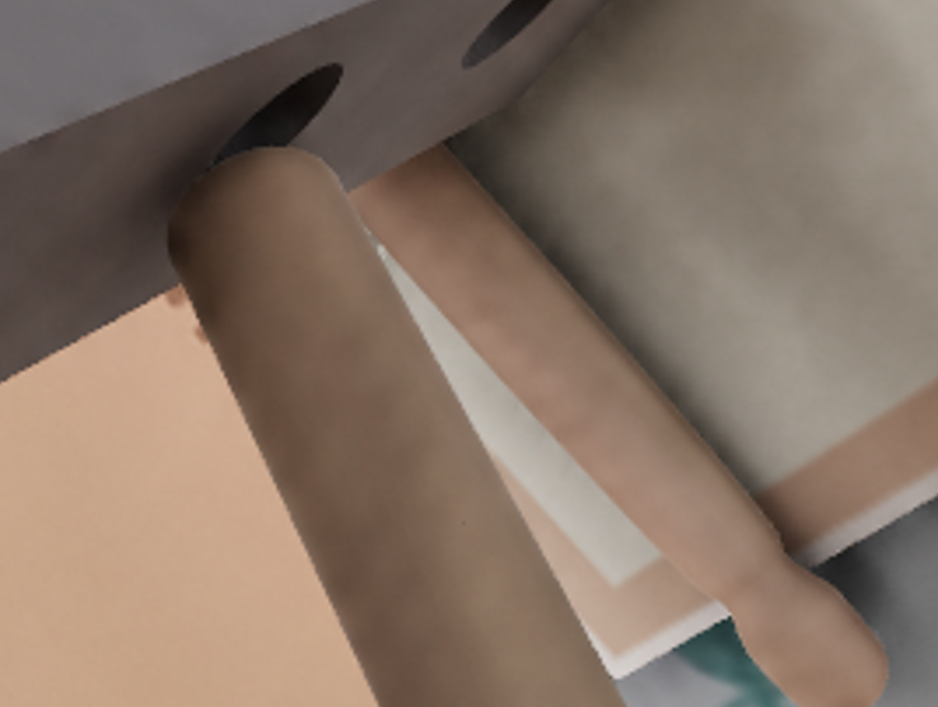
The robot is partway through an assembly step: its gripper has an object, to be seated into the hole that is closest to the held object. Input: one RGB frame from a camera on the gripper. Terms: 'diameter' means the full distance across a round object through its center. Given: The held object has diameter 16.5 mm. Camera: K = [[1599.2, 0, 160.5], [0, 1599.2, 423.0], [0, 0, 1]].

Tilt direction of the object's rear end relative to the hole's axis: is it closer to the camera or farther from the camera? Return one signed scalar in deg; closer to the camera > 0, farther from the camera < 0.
+22

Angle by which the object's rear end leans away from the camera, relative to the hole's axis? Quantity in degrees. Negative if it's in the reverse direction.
-22

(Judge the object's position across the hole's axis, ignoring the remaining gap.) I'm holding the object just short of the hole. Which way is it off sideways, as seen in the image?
Left.

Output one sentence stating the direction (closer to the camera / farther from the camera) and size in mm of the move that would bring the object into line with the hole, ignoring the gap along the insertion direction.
Move it 4.9 mm farther from the camera.

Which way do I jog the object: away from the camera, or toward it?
away

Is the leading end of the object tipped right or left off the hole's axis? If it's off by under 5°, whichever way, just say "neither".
Right

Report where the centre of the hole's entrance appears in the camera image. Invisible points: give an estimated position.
[270, 131]

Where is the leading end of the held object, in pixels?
[236, 185]

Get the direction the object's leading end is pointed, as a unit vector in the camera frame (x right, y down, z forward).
[-0.35, -0.81, 0.47]

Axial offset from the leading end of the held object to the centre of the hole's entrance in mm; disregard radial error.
2.7 mm

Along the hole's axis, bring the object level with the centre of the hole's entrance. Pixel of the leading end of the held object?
[216, 163]
